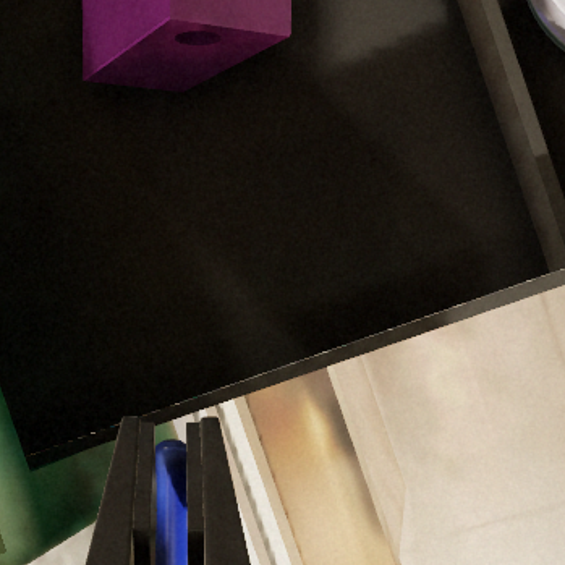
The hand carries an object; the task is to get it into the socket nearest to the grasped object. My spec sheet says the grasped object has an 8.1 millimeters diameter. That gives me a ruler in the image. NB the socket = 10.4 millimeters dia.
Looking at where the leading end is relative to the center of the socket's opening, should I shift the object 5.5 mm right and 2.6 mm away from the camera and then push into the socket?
No. Tilt the object's rear end 3° towards the camera, pivoting on its leading end. Then make that move, and guide it straight in.
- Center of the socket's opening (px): (198, 38)
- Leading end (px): (172, 440)
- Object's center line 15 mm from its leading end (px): (171, 505)
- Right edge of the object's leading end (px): (189, 441)
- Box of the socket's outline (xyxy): [174, 31, 222, 45]
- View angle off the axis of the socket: 74°
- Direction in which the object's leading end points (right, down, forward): [0.02, -0.99, -0.16]
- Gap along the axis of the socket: 88.4 mm
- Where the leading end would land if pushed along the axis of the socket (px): (172, 34)
